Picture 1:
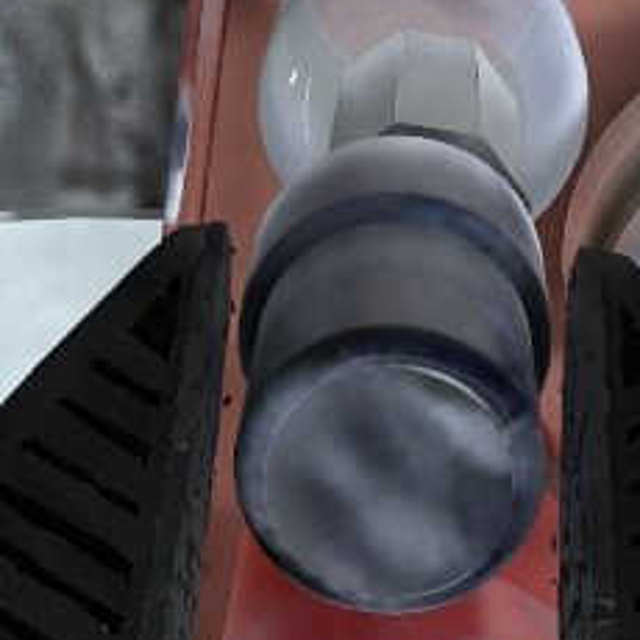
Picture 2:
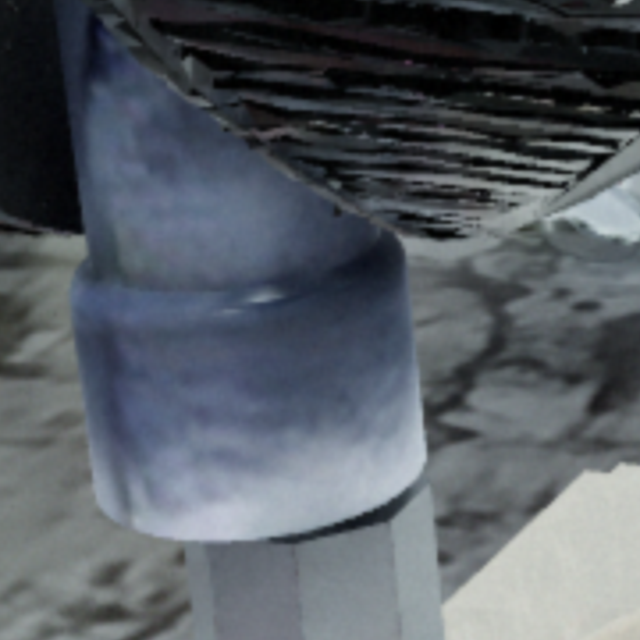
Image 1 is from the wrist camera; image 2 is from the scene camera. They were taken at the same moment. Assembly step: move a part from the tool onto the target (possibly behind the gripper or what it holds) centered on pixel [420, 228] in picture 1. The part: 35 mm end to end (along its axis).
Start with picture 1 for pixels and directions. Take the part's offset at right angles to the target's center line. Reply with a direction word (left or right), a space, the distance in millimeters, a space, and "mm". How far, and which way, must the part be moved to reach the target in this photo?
right 1.6 mm
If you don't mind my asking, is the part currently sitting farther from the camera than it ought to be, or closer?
farther
